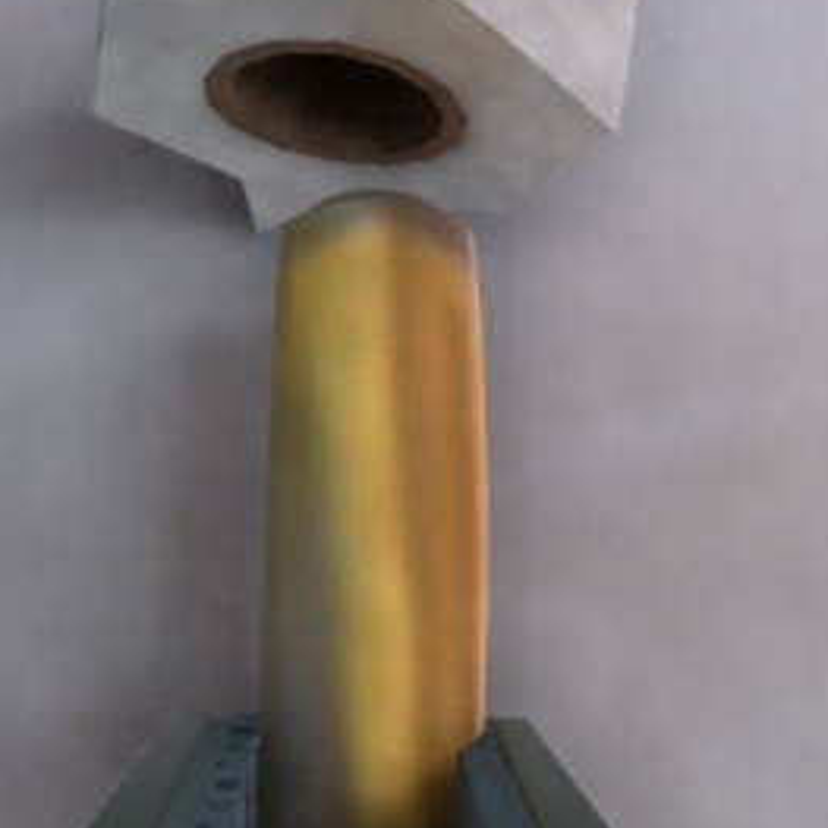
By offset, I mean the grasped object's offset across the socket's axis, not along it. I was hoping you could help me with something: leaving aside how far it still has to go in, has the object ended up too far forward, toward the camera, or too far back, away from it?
back
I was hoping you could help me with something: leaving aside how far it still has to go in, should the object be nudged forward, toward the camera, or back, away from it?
forward
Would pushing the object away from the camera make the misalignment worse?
Yes
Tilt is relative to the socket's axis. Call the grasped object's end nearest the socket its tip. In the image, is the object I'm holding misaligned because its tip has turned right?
No
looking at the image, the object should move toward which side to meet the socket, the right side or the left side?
the left side
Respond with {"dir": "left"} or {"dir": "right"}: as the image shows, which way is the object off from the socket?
{"dir": "right"}
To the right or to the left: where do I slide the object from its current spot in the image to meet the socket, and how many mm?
To the left, 5.6 mm
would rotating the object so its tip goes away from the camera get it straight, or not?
no
